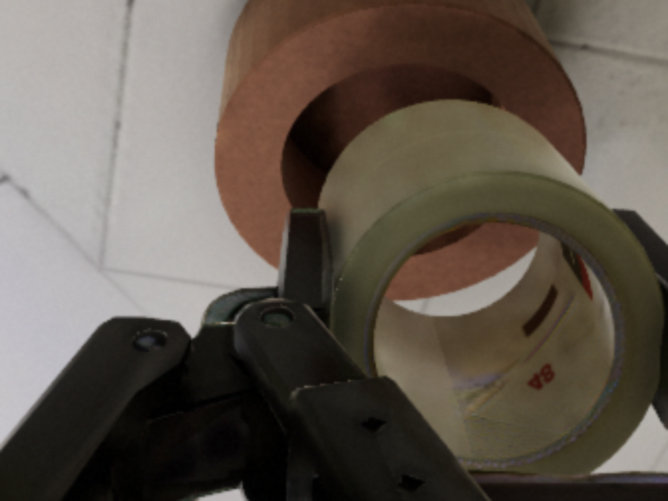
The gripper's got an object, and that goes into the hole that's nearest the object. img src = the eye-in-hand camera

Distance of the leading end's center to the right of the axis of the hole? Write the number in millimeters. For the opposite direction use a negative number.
7

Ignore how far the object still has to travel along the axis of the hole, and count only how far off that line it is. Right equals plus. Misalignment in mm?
7 mm

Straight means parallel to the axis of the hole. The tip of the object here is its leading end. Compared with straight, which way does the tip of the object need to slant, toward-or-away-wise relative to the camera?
Toward the camera

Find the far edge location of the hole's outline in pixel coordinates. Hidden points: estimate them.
[420, 255]

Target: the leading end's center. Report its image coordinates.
[447, 228]

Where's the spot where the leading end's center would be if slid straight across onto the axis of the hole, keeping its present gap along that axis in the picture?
[413, 236]

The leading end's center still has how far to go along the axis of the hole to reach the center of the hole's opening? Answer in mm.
24 mm

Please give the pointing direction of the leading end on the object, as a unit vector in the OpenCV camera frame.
[0.02, -0.14, 0.99]

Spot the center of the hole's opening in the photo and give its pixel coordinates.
[399, 167]

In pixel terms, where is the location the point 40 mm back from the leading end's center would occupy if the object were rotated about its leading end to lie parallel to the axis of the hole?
[486, 385]

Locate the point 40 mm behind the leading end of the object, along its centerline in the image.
[484, 318]

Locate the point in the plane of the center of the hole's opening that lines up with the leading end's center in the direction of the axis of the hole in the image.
[430, 160]
